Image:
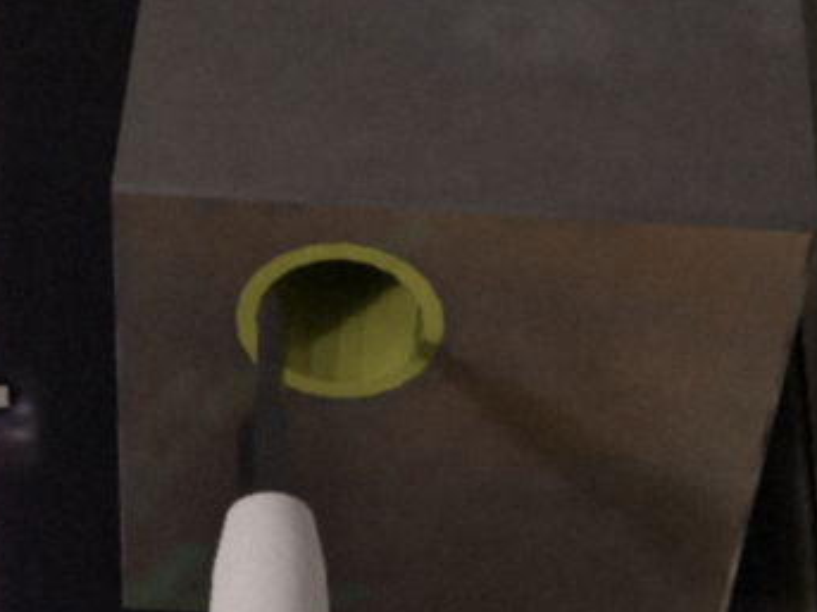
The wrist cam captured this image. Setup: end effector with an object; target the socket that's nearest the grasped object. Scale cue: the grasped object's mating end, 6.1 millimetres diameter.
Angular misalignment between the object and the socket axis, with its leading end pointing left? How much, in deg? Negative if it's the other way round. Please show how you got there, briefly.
Leading end at (270, 289)
20 mm back along its center line: (269, 530)
If it were straight, that would be at (248, 518)
The difference has a component of 21.8 px right
At about 16.82 px/mm, that's 21.8 / 16.82 = 1.3 mm
Its rear end leans asin(1.3 / 20) = 4° that way, so its leading end points left
So: 4
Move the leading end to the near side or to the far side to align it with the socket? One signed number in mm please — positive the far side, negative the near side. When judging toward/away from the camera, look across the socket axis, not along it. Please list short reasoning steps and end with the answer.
Leading end at (270, 289), socket at (339, 322)
Gap along the axis ≈ 4.1 mm
Pushed straight in, it lands at (275, 246)
Its miss has a component of 71.2 px to the near side
Scale that way ≈ 11.41 px/mm
Offset = 71.2 / 11.41 = 6.2 mm
So: 6.2
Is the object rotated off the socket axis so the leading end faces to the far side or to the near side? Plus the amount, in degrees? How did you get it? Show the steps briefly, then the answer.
If it were straight, the object would be seen about 42° from end-on
It's seen about 45° from end-on
Its rear end leans 45 - 42 = 3° to the far side, so its leading end points to the near side
So: Near side, 3 degrees
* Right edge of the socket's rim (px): (423, 329)
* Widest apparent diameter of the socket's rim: 169 px
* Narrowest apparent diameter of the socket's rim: 124 px
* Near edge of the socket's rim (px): (345, 259)
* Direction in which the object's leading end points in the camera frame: [0.02, -0.81, 0.58]
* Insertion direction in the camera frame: [0.08, -0.78, 0.62]
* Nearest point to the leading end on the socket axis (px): (336, 366)
